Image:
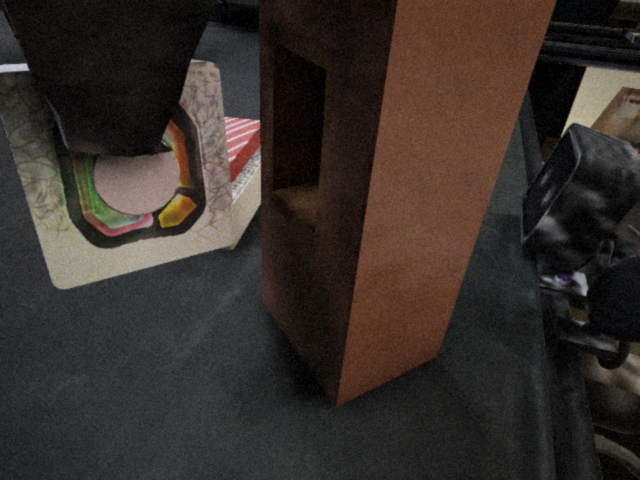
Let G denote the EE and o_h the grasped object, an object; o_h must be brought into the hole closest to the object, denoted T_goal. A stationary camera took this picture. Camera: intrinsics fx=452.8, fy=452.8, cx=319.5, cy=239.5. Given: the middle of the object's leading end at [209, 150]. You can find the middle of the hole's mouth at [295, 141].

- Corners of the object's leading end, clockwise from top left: [182, 57], [219, 61], [237, 243], [203, 214]
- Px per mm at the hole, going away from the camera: 1.8
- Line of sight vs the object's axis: 71.1°
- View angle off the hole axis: 63.3°
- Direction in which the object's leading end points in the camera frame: [0.83, -0.24, 0.49]
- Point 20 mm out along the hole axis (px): [217, 155]
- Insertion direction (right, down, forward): [0.85, -0.26, 0.45]
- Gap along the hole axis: 21.2 mm
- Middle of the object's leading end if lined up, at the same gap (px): [212, 156]
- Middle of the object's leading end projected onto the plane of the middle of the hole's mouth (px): [291, 135]
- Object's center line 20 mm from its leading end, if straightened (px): [117, 166]
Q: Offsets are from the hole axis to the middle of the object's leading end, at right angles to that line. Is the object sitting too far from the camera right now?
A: Yes
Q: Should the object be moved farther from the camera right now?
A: No
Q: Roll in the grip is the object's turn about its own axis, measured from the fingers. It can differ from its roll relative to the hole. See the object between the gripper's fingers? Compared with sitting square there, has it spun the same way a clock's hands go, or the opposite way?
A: It has spun the opposite way to a clock's hands, by 5.6°.
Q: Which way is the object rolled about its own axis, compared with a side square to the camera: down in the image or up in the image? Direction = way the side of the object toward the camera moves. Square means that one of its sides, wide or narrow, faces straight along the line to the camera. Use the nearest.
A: Down
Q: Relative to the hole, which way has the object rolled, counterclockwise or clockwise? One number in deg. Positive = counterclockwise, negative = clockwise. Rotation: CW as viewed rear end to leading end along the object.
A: 12.0
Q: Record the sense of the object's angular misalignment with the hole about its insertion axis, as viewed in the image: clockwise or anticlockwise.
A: anticlockwise
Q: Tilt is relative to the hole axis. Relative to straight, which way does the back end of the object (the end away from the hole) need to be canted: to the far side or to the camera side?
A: Far side
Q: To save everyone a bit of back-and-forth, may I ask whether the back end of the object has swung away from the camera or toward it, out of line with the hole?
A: Toward
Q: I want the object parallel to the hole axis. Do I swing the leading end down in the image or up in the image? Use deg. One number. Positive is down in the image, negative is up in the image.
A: -1.2
